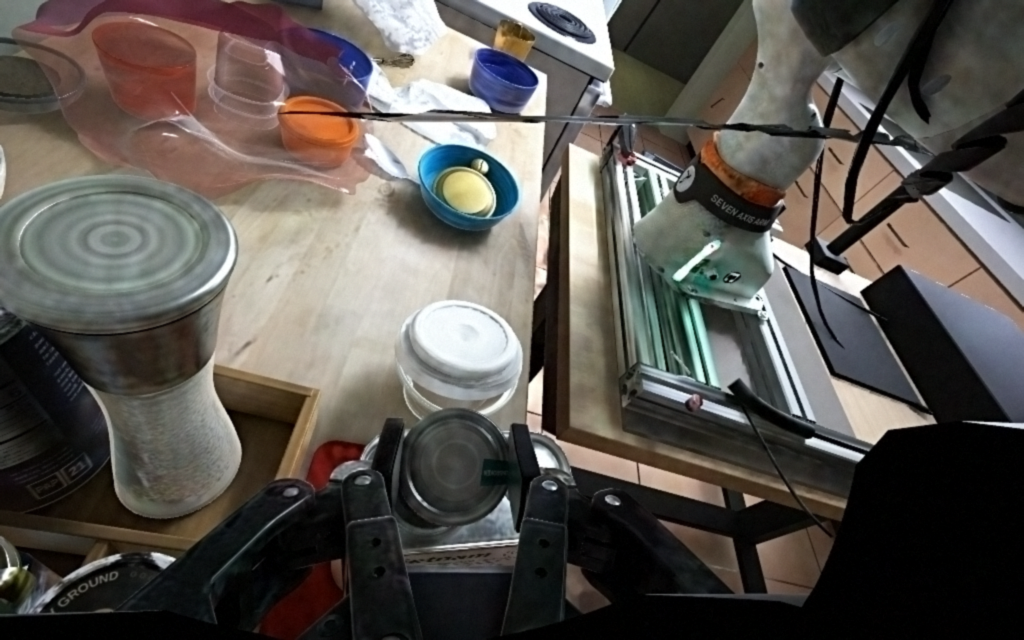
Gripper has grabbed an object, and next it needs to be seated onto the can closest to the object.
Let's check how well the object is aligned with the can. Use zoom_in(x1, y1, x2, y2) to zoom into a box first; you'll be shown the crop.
zoom_in(270, 290, 570, 590)
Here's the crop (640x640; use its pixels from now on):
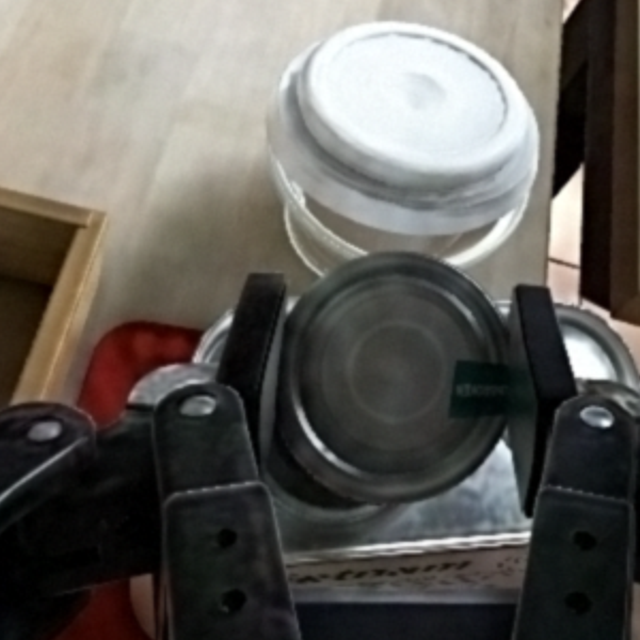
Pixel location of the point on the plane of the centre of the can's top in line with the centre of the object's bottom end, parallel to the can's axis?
(334, 450)
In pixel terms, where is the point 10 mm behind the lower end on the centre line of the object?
(396, 372)
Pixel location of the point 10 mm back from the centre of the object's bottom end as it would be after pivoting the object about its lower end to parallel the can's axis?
(407, 359)
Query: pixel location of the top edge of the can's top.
(357, 323)
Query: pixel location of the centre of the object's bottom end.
(390, 380)
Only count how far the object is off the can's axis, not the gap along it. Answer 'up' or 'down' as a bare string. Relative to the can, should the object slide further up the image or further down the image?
up
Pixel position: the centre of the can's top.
(348, 403)
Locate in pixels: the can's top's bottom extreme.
(339, 493)
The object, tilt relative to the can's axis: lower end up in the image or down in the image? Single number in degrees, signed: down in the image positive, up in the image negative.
-14
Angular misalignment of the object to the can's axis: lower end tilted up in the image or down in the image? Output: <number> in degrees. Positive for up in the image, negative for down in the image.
14
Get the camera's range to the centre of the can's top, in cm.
23.9 cm
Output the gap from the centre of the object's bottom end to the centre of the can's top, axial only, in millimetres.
40.8 mm
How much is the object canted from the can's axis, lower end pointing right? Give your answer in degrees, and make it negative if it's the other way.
10
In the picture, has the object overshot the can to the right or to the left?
It has overshot to the left.
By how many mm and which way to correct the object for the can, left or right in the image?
2.1 mm right
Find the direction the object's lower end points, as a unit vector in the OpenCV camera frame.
[-0.21, 0.42, 0.88]
